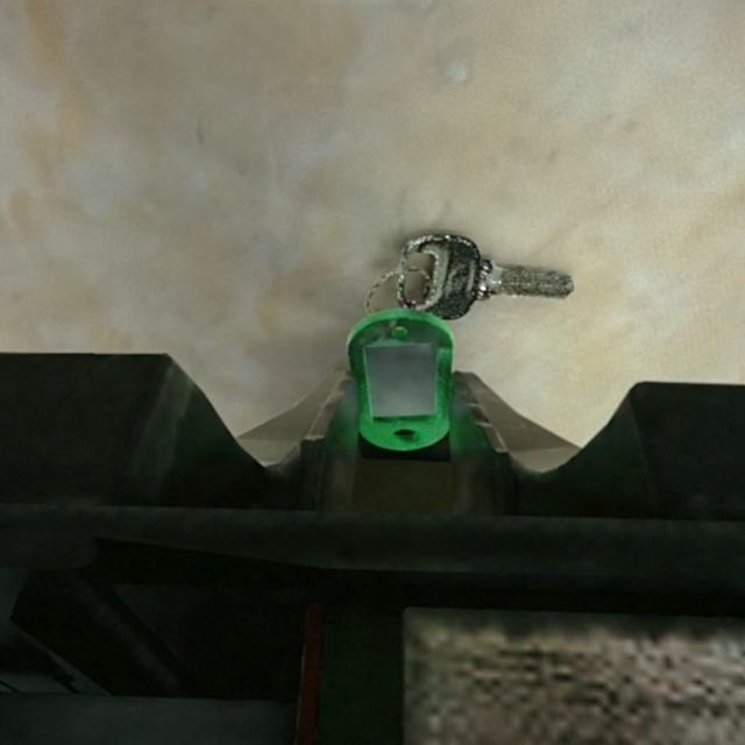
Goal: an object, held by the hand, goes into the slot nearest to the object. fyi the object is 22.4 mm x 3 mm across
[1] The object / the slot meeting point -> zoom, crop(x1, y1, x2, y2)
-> crop(320, 250, 550, 480)
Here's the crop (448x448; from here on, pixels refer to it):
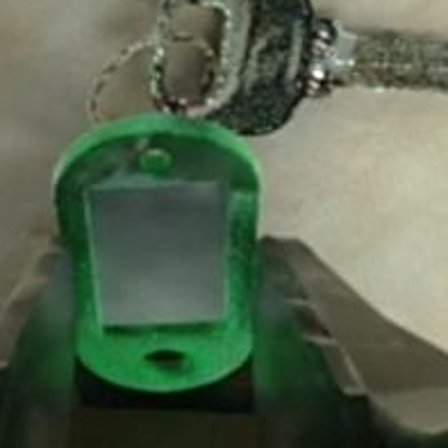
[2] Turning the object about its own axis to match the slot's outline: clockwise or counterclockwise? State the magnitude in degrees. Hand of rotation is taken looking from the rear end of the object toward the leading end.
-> 5.9 degrees clockwise
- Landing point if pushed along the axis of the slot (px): (167, 393)
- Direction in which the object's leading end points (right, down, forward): [0.06, 0.62, 0.78]
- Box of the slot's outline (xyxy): [72, 377, 257, 414]
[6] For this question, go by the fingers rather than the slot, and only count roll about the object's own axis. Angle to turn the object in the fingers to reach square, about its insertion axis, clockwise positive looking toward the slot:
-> +2.7°
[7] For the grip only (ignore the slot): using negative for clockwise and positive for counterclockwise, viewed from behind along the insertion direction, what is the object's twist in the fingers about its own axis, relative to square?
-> 2.7°
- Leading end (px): (166, 383)
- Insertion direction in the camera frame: [0.08, 0.55, 0.83]
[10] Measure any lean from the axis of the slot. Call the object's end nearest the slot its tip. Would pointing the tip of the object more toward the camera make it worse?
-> Yes
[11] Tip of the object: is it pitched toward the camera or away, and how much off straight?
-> Toward, 4.8°
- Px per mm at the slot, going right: 7.7
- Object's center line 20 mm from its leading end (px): (161, 292)
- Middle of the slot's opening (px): (164, 395)
